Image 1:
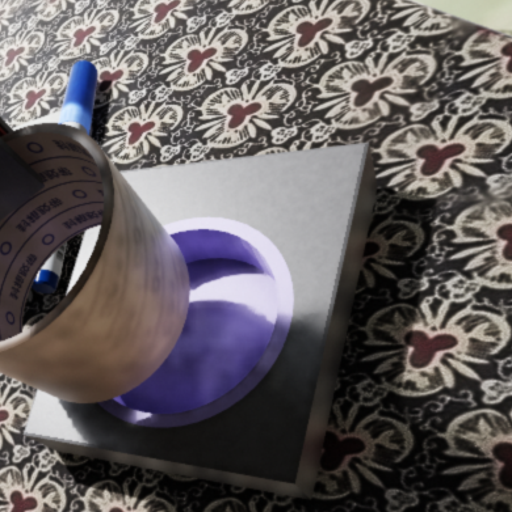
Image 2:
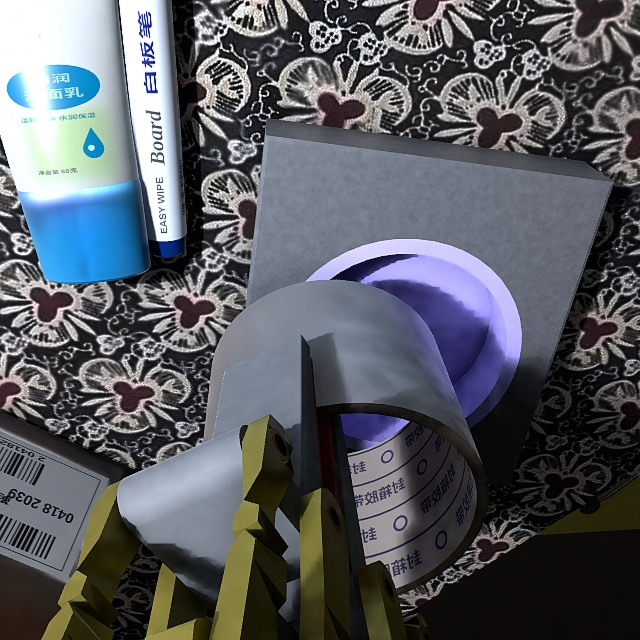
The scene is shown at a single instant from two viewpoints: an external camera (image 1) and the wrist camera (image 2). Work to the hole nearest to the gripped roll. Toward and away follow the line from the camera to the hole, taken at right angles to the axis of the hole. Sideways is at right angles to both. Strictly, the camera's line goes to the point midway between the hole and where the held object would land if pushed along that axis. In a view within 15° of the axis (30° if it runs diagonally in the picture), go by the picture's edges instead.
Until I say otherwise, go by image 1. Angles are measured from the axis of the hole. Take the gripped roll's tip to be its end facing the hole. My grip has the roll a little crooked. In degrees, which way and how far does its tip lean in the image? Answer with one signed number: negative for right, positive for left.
-3.4°
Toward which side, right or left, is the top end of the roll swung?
left
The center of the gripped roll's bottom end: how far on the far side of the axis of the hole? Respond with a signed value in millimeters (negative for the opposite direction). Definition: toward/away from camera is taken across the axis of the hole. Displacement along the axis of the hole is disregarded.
19.6
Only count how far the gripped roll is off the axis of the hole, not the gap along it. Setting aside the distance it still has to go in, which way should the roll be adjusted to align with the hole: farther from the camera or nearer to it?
Nearer
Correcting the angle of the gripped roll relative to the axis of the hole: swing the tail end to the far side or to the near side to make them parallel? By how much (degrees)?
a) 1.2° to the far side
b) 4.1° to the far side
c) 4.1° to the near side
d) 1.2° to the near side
b
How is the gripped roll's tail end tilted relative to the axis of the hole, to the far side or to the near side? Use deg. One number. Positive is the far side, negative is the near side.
-4.1
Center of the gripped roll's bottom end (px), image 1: [96, 307]
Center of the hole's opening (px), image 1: [174, 318]
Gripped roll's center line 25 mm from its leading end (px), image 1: [63, 282]
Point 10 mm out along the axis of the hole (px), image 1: [164, 307]
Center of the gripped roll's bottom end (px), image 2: [327, 378]
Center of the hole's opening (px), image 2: [398, 355]
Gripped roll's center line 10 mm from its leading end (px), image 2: [329, 397]
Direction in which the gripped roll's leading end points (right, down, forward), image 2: [-0.06, -0.54, 0.84]
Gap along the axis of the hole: 15.3 mm
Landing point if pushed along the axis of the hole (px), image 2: [324, 356]
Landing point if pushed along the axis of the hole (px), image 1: [114, 324]
